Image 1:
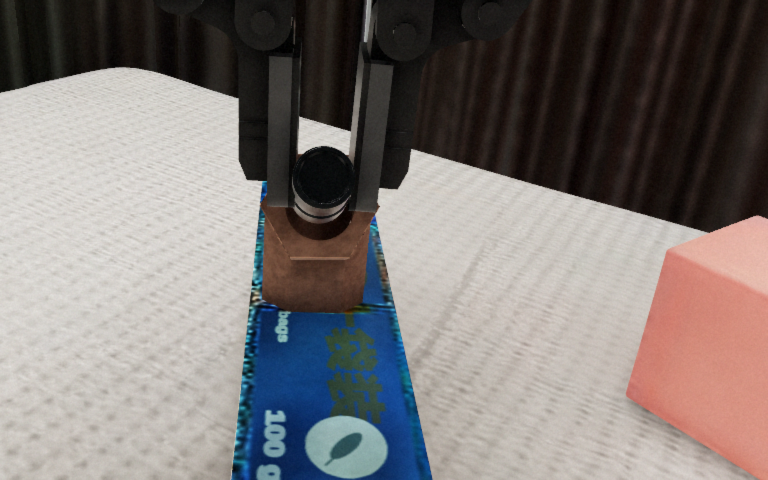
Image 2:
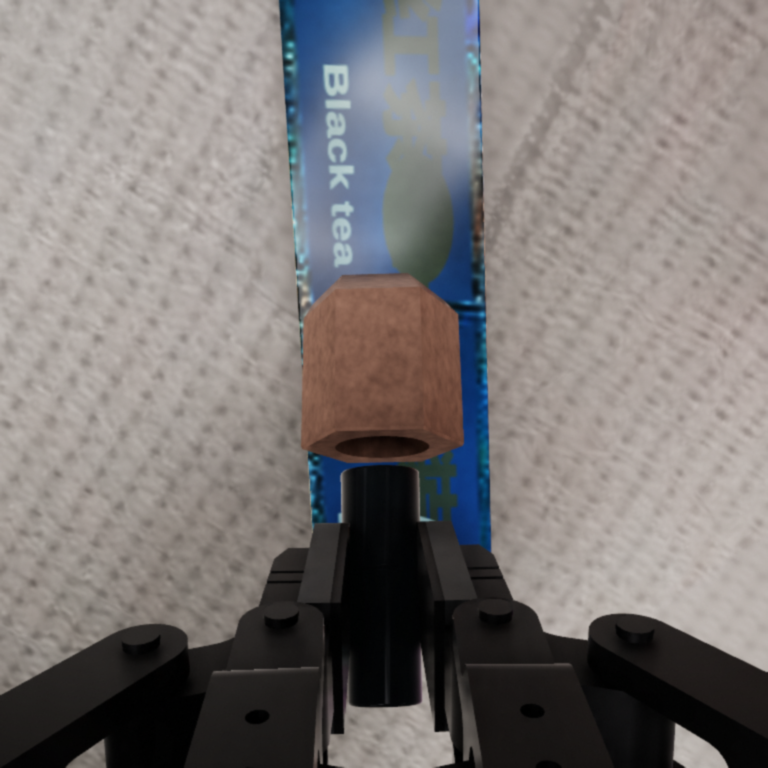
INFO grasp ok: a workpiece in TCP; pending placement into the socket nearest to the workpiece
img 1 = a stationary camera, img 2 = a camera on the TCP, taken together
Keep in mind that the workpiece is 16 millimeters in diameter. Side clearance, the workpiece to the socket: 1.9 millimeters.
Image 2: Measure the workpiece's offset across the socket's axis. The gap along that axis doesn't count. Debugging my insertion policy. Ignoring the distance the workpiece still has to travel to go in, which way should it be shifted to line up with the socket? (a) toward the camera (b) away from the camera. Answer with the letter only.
b
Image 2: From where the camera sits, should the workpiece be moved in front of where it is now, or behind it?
behind
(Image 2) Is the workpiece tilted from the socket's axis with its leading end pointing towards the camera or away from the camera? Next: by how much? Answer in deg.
towards, 1°
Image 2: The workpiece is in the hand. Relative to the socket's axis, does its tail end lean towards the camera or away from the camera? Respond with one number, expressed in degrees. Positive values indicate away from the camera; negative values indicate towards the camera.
1
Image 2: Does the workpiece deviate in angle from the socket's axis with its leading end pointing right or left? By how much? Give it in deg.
left, 1°
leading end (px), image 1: x=318, y=194
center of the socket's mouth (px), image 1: x=320, y=205
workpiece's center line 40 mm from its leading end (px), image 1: x=323, y=179
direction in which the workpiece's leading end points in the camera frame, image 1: [-0.11, 0.03, 0.99]
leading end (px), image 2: x=379, y=472
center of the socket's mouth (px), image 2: x=382, y=447
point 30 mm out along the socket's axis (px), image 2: x=384, y=595
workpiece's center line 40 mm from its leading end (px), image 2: x=384, y=681
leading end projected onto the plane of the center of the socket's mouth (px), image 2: x=379, y=444
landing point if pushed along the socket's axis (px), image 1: x=318, y=196
